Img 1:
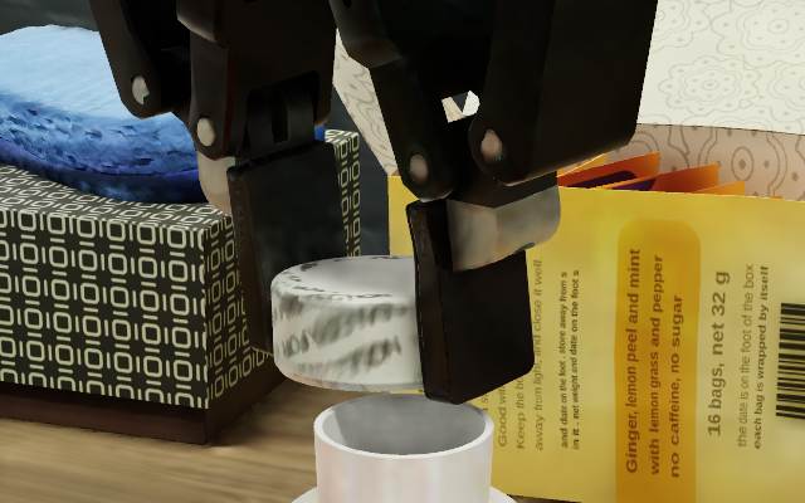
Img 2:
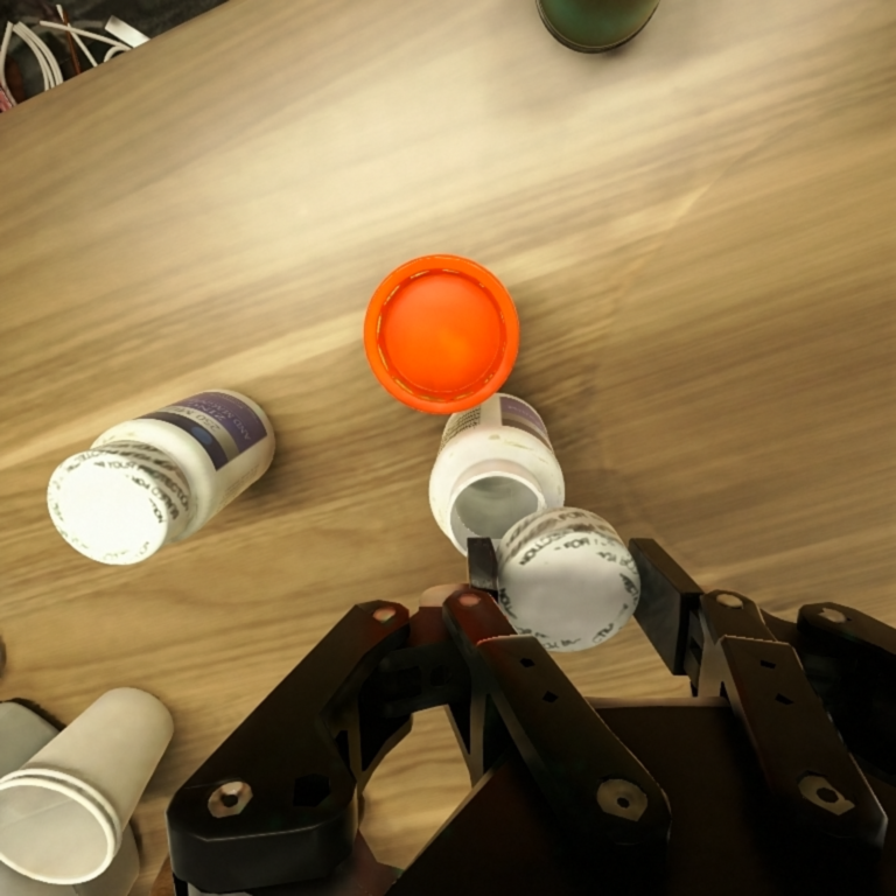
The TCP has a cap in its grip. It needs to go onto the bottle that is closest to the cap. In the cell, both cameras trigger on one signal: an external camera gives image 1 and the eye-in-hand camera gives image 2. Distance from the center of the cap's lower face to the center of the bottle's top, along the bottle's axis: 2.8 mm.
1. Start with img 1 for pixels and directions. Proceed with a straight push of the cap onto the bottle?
No. Swing the cap's rear end 5.2 degrees nearer to the camera, pivoting on its leading end. Shift the cap 4 mm to the right and 22 mm nearer to the camera. Then push it straight on.
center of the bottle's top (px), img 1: [404, 424]
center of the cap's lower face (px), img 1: [381, 366]
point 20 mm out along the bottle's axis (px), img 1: [403, 314]
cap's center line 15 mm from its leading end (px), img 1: [380, 286]
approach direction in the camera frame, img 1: [0.00, 0.96, 0.29]
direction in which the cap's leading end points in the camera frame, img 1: [0.01, 0.98, 0.21]
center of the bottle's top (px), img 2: [496, 520]
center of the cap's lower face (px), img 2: [558, 562]
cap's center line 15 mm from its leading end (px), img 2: [568, 591]
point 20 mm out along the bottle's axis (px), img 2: [498, 552]
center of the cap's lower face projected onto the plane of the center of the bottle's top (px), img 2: [557, 557]
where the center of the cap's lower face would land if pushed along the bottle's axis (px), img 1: [381, 381]
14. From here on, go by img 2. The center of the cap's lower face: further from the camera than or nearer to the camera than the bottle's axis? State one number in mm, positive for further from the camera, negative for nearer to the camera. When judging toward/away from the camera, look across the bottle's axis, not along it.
15
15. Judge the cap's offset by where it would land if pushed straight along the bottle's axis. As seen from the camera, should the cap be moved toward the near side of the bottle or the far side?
near
